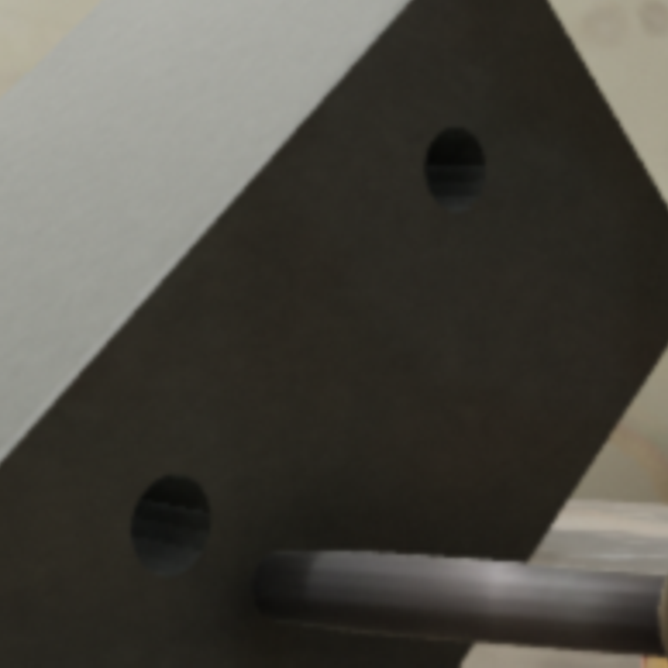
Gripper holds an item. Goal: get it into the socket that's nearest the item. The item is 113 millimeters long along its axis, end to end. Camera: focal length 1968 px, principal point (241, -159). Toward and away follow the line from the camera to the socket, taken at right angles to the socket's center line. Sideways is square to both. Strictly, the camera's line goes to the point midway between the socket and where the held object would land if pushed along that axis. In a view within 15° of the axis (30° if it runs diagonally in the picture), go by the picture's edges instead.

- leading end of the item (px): (270, 585)
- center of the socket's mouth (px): (171, 524)
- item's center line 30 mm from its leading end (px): (602, 610)
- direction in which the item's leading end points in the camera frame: [-0.60, 0.24, 0.76]
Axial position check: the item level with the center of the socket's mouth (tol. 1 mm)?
yes
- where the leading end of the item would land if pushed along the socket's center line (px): (262, 583)
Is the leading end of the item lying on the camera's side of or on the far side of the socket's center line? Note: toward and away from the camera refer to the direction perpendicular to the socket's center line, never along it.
far side
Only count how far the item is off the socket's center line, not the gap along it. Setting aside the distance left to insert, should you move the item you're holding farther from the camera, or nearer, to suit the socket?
Nearer
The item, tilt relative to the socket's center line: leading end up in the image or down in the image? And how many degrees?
down, 5 deg
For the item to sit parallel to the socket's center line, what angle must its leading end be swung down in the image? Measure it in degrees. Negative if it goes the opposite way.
-5
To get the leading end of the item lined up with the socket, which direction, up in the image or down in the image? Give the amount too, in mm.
up, 2 mm
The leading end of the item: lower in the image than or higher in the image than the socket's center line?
lower
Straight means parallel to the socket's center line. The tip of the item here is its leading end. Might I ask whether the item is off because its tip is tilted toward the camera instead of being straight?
No
